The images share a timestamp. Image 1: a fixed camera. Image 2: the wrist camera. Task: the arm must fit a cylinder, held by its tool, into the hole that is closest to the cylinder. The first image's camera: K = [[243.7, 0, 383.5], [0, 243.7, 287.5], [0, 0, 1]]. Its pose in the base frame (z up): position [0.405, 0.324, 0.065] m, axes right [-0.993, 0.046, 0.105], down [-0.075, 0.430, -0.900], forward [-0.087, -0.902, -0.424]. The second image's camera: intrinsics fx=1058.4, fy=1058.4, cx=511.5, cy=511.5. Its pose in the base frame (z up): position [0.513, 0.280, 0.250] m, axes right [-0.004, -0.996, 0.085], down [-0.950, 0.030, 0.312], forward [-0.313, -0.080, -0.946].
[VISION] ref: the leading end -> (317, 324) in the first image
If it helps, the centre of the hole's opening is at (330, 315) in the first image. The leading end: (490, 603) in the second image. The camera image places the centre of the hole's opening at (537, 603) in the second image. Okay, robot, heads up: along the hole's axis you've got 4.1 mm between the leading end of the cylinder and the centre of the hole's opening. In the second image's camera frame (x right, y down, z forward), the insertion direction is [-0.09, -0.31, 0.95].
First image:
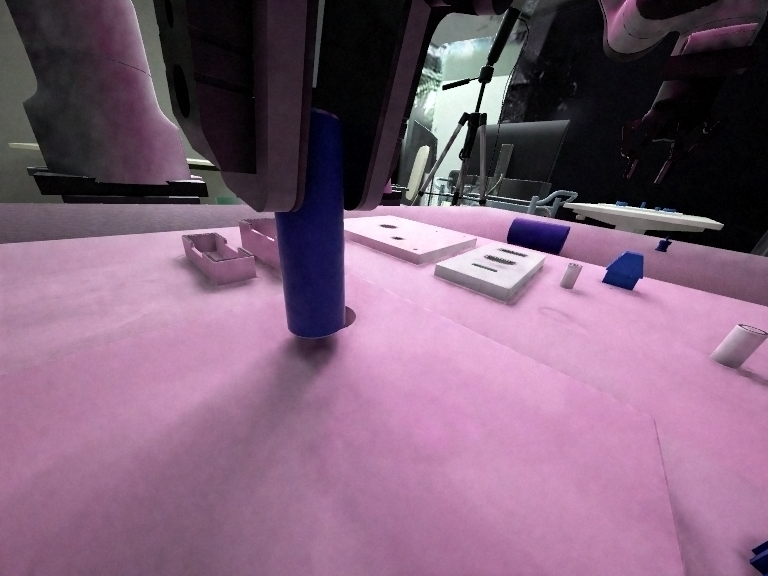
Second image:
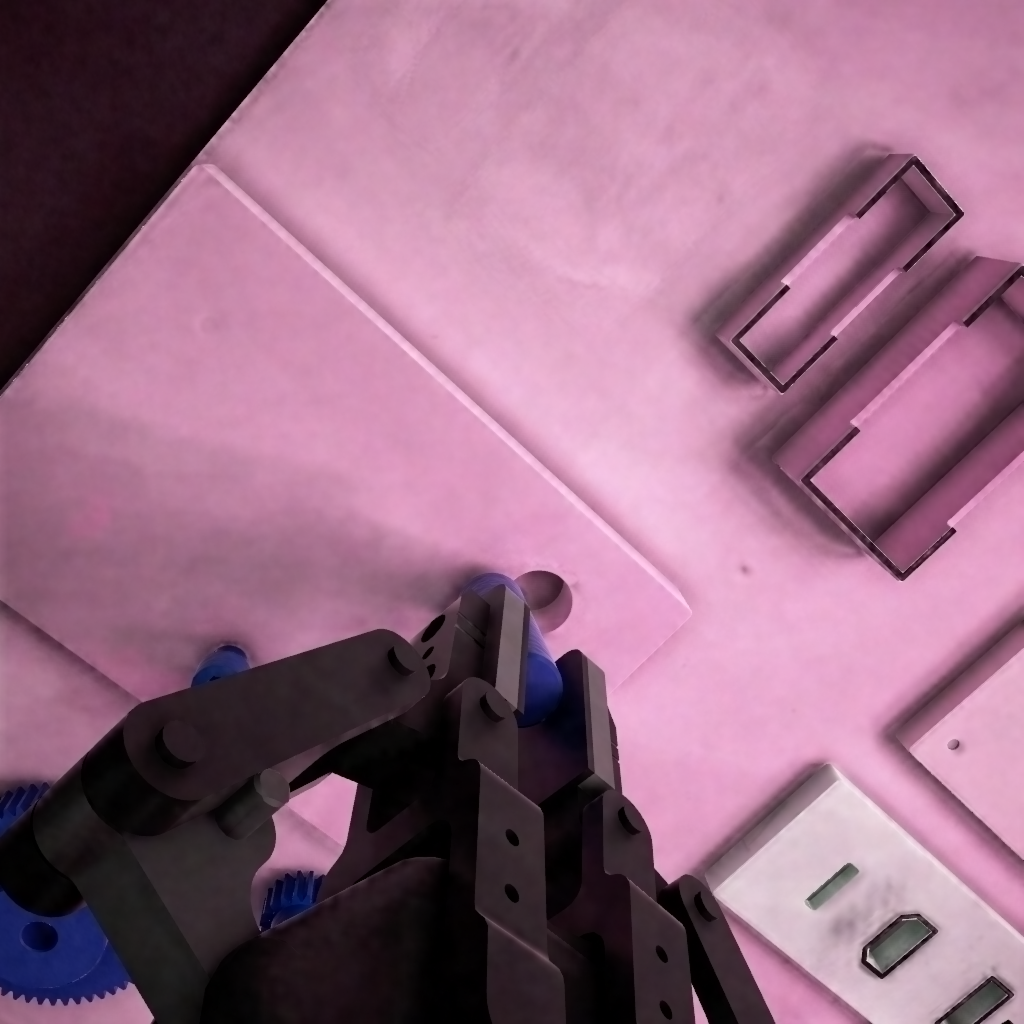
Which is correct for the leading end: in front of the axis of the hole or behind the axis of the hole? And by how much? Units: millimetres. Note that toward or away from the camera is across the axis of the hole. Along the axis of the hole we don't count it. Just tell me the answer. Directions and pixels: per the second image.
In front, 4 mm
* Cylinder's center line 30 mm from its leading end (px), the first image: (310, 212)
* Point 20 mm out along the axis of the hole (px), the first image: (331, 257)
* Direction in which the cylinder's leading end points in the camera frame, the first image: [-0.05, 0.93, 0.37]
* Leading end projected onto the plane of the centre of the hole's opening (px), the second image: (489, 596)
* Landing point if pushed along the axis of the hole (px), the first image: (317, 336)
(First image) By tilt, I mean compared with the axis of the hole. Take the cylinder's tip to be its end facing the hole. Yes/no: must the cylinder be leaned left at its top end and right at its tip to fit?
no
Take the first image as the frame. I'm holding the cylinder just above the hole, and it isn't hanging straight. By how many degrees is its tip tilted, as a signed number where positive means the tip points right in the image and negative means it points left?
3°
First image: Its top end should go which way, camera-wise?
Toward the camera.
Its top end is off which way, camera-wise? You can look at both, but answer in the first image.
Away from the camera.
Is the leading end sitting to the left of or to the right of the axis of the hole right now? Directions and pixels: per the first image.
Left
